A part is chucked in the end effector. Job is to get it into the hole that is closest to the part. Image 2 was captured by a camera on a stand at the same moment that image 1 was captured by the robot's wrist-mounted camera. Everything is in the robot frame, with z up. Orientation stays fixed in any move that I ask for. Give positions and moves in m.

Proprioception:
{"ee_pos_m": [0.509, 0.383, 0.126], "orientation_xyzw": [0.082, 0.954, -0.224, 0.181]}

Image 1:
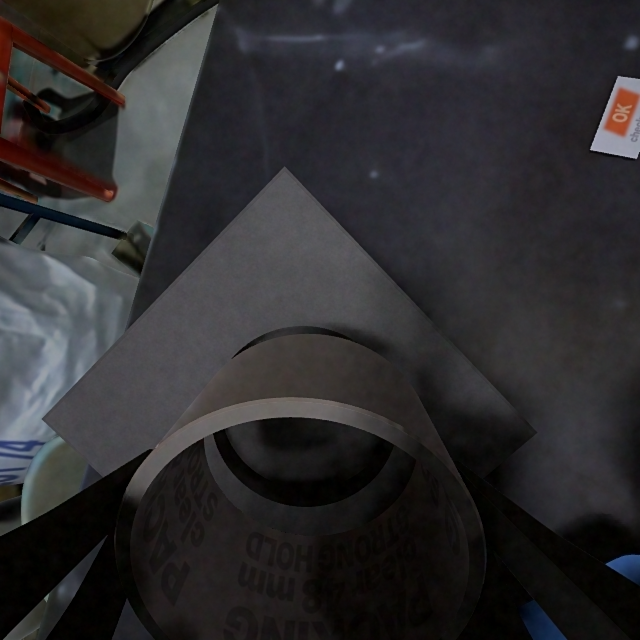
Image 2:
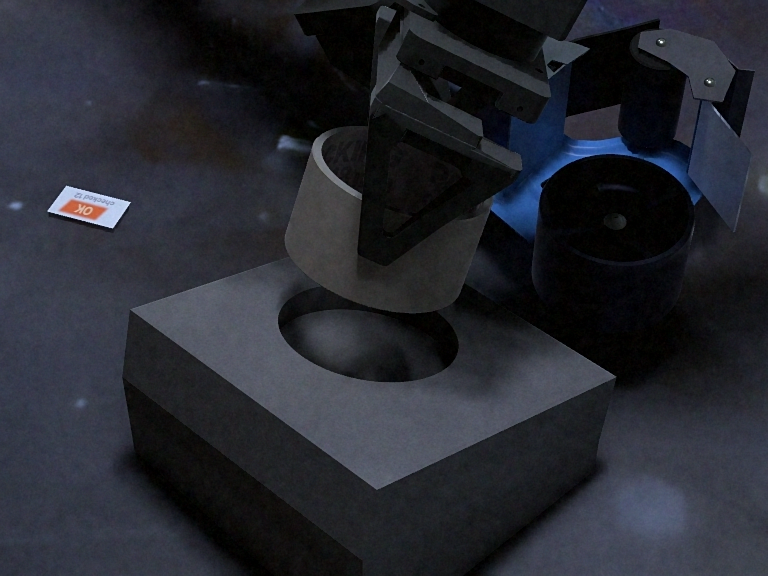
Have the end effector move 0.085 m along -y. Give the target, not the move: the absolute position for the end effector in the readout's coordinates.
[0.509, 0.298, 0.126]
